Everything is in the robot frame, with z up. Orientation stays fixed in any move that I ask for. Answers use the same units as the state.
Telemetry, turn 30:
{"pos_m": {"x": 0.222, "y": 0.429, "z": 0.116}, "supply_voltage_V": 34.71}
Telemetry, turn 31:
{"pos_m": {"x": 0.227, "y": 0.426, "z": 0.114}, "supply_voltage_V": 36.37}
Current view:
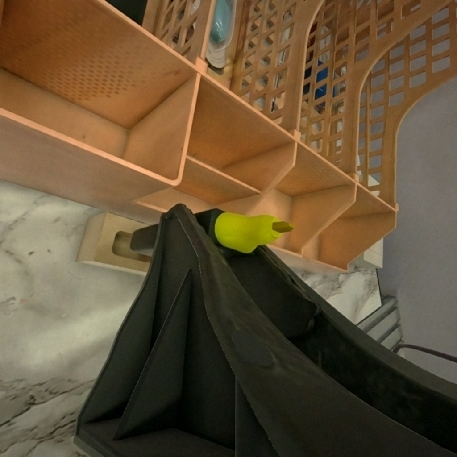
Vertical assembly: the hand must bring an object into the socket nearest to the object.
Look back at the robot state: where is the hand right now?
{"x": 0.227, "y": 0.426, "z": 0.114}
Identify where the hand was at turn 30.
{"x": 0.222, "y": 0.429, "z": 0.116}
